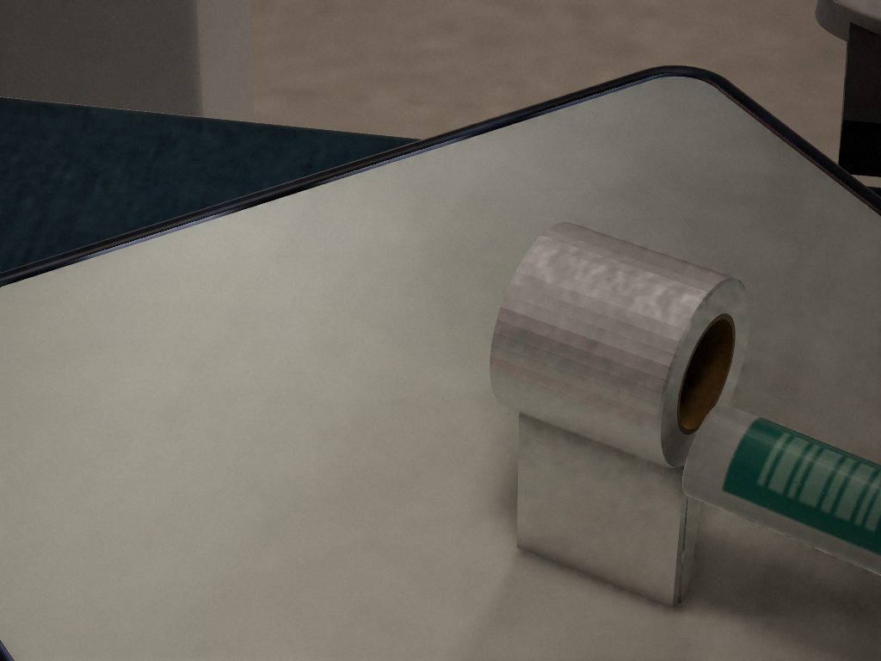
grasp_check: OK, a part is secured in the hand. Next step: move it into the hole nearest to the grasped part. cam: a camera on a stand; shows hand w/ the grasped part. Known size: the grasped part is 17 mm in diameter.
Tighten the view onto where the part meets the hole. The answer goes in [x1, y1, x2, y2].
[461, 190, 881, 610]
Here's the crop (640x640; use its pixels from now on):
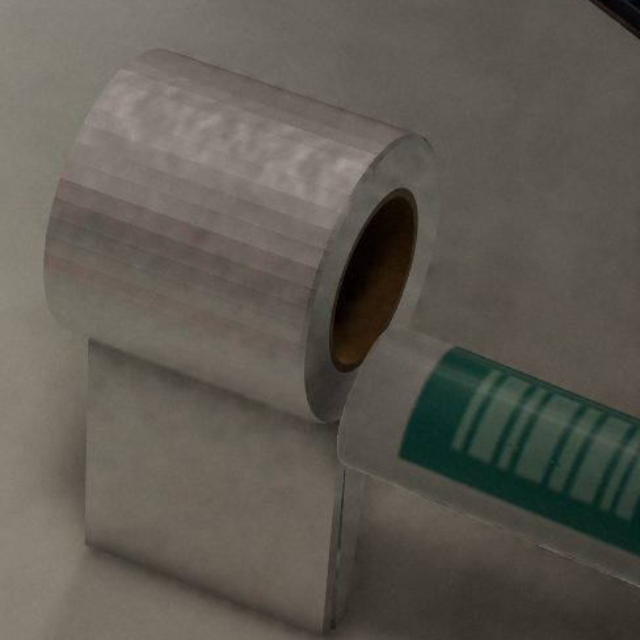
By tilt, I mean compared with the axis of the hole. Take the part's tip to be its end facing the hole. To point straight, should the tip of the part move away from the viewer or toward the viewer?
away
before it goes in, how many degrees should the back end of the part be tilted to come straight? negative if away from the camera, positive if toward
+3.4°
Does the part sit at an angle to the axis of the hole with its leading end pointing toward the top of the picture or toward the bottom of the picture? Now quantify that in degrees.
up, 2.1°
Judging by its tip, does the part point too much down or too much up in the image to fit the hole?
up
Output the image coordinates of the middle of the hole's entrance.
[374, 280]
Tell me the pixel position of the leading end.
[369, 392]
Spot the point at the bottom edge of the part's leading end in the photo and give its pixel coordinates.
[341, 463]
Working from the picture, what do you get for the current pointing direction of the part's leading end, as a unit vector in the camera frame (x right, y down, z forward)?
[-0.86, -0.35, 0.36]
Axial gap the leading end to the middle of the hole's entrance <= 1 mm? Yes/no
no
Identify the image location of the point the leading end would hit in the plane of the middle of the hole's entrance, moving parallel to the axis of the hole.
[341, 382]
